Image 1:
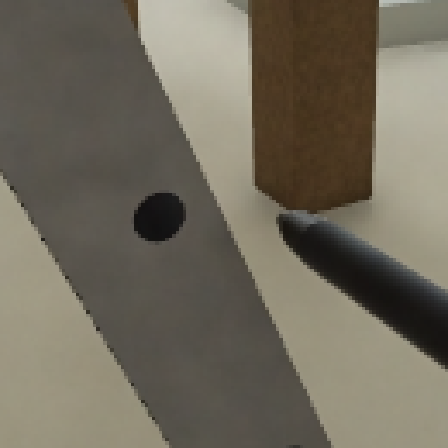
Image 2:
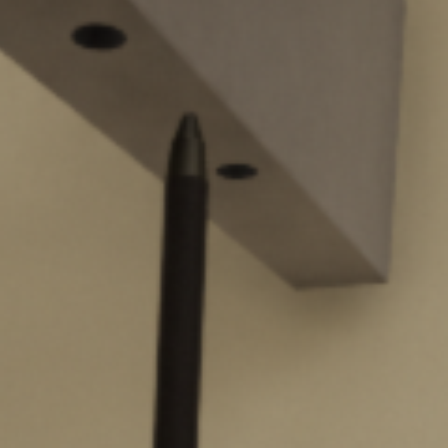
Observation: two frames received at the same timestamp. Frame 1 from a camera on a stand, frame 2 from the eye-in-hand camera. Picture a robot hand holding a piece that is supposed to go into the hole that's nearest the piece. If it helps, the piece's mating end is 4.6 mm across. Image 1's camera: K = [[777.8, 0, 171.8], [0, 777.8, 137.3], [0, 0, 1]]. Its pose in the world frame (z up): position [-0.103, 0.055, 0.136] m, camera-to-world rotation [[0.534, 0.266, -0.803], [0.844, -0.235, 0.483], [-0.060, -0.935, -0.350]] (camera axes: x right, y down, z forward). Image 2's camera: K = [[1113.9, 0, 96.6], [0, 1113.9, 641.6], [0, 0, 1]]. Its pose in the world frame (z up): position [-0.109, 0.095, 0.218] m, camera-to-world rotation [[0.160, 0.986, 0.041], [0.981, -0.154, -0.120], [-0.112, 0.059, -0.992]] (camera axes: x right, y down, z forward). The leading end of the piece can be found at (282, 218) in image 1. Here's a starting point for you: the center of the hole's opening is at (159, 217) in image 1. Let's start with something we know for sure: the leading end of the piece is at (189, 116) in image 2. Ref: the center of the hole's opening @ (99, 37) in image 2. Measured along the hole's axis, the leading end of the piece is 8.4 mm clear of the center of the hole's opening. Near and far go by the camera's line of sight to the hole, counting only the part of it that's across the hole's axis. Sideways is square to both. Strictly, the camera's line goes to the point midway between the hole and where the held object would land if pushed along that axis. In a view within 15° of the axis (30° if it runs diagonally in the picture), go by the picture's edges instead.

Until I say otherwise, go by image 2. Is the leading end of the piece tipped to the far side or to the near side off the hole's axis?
far side

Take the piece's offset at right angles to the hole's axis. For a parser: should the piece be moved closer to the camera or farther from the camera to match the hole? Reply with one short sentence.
It should be moved farther from the camera.

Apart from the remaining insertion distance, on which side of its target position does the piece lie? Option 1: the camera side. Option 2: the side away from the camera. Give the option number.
1
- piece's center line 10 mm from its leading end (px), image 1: (338, 256)
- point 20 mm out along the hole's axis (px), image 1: (242, 316)
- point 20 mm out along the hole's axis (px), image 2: (90, 236)
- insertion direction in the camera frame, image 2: [0.05, -1.00, -0.06]
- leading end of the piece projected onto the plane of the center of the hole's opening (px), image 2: (193, 30)
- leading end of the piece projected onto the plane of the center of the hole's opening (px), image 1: (245, 187)
